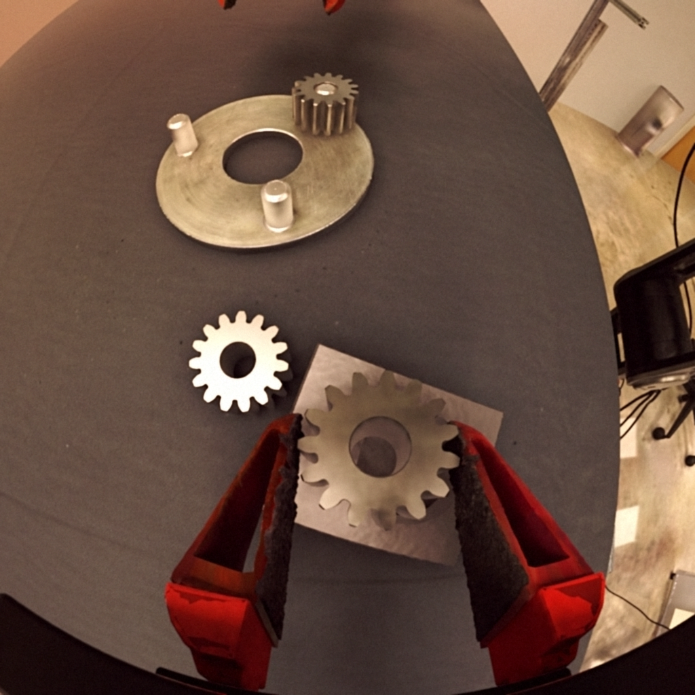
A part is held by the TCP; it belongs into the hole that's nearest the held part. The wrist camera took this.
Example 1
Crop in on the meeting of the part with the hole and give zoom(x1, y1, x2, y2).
zoom(180, 310, 530, 660)
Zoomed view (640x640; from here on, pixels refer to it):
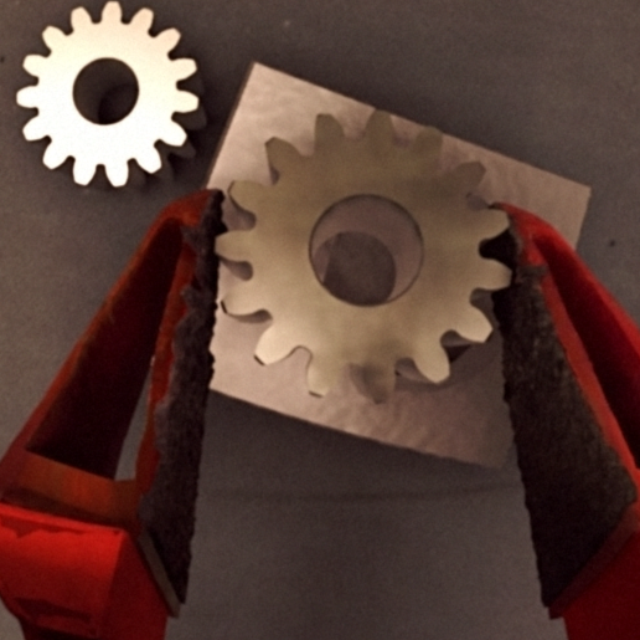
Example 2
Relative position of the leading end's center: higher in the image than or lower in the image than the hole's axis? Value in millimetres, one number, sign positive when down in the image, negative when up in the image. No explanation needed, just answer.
-4.7
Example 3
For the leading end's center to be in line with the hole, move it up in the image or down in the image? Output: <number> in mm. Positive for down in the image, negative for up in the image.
4.7
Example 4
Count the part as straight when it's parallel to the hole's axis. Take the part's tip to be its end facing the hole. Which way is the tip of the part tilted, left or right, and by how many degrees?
Right, 5.0 degrees
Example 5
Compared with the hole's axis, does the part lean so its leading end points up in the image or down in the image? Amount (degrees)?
11.4° down
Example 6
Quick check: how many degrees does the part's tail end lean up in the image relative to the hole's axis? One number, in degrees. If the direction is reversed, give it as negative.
11.4
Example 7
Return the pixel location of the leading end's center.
(352, 273)
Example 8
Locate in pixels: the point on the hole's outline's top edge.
(427, 182)
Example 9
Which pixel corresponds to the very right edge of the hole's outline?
(526, 282)
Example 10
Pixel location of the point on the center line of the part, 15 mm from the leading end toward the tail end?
(360, 261)
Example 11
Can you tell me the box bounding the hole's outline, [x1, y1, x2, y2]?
[324, 183, 525, 390]
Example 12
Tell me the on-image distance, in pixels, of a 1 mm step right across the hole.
4.8
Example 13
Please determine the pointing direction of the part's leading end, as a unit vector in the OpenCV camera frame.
[-0.01, 0.44, 0.90]
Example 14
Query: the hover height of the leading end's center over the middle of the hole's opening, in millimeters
13.8
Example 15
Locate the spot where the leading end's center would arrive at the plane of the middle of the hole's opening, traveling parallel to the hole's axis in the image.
(341, 269)
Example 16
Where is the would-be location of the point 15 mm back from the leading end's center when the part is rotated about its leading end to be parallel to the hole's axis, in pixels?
(369, 280)
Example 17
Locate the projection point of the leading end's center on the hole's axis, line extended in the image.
(450, 295)
